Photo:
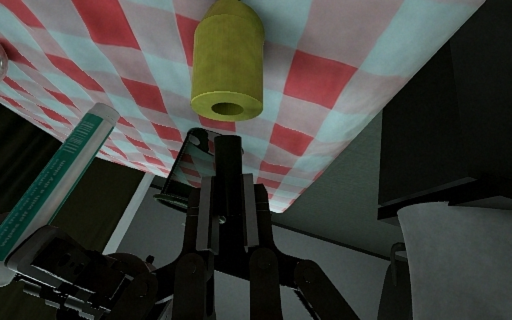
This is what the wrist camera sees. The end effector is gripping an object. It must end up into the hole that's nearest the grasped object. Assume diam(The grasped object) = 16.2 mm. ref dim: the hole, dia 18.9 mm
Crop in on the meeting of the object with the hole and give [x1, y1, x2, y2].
[140, 30, 330, 220]
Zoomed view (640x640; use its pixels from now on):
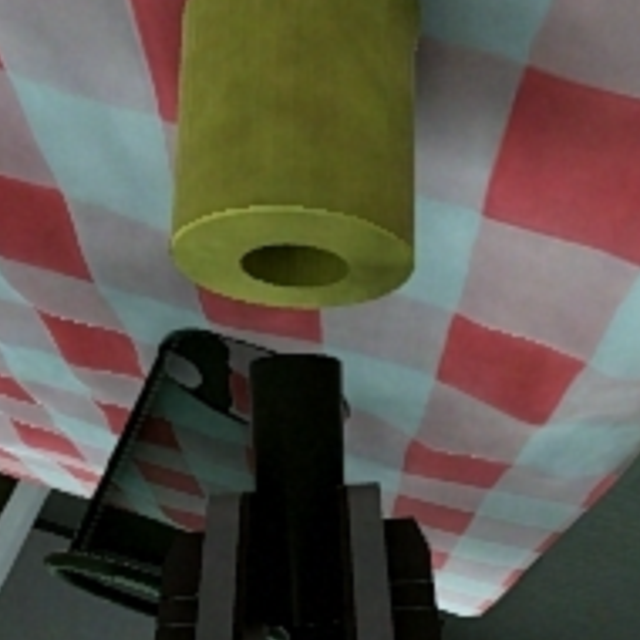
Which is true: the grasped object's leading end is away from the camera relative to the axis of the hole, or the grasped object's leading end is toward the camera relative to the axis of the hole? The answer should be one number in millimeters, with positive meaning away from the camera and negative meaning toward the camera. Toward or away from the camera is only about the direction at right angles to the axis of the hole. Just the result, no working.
0.2
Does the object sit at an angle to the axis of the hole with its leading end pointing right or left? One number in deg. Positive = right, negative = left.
-4
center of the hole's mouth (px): (295, 267)
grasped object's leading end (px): (294, 362)
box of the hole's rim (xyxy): [240, 244, 349, 287]
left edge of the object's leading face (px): (246, 364)
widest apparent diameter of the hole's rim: 109 px
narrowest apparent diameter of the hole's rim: 43 px
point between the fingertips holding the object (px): (301, 549)
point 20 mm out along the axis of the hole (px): (292, 378)
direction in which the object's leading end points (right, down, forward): [-0.05, -0.99, 0.09]
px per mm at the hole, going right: 5.8
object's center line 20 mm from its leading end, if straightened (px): (291, 478)
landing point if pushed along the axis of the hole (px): (297, 268)
